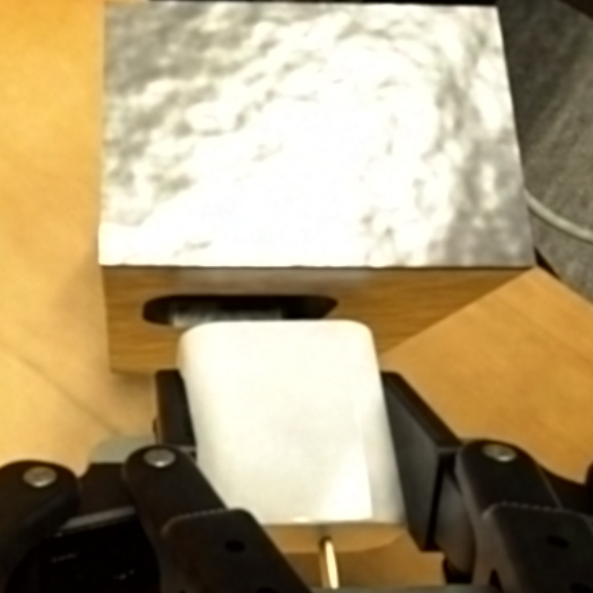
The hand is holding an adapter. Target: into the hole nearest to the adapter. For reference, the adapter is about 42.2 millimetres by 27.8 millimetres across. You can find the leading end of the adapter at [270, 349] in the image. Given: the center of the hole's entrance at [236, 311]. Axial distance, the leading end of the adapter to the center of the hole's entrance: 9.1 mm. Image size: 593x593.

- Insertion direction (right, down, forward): [0.00, -0.96, 0.27]
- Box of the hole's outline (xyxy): [142, 293, 338, 326]
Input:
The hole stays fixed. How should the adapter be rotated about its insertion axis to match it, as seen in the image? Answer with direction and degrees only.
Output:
clockwise 2 degrees
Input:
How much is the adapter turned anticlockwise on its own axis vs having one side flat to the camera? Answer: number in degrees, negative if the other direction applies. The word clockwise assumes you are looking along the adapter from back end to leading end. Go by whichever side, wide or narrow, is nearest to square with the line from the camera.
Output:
-11
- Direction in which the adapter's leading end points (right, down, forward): [-0.02, -0.87, 0.49]
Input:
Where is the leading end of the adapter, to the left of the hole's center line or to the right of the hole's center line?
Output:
Right
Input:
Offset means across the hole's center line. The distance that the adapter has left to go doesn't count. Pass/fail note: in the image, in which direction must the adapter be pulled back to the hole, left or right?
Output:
Left
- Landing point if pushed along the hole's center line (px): [268, 310]
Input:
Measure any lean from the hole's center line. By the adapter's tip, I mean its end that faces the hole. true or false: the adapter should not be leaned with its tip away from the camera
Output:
true
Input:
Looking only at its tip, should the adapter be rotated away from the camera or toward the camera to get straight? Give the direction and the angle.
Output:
Toward the camera, 14°
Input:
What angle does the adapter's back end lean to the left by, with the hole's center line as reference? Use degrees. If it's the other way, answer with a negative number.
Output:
-3
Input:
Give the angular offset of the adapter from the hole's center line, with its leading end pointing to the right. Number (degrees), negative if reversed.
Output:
-3
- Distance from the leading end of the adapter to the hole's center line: 7 mm
